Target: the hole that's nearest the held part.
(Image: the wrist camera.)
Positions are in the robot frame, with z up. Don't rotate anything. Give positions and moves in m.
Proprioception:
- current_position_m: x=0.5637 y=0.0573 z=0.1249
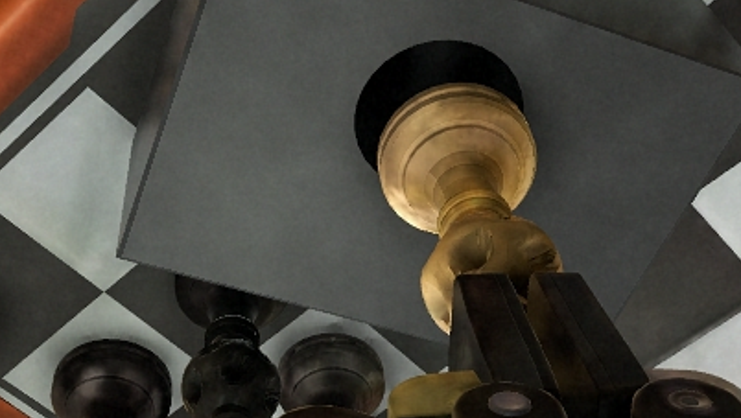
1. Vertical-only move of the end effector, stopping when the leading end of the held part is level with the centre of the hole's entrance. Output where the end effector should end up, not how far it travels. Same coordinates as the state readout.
x=0.5637 y=0.0573 z=0.1242

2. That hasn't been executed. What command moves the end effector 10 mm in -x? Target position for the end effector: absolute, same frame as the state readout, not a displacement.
x=0.5537 y=0.0573 z=0.1249
